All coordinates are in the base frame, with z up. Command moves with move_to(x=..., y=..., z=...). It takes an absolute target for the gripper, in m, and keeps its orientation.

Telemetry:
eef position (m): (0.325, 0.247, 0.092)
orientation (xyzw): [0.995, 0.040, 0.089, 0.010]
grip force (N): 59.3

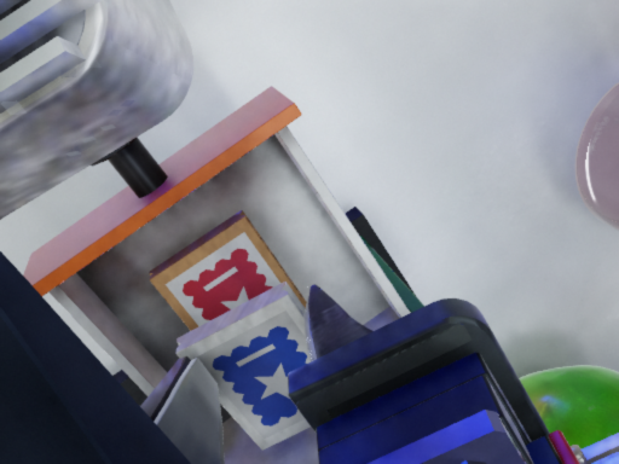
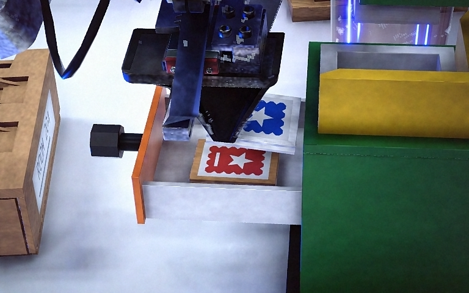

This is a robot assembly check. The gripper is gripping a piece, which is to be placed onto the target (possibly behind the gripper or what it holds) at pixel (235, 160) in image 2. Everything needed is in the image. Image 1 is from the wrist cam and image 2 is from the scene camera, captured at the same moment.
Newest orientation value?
[0.995, 0.040, 0.089, 0.010]

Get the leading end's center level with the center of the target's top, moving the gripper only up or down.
move_to(x=0.325, y=0.247, z=0.070)

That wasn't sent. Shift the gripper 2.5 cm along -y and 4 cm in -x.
move_to(x=0.285, y=0.222, z=0.092)
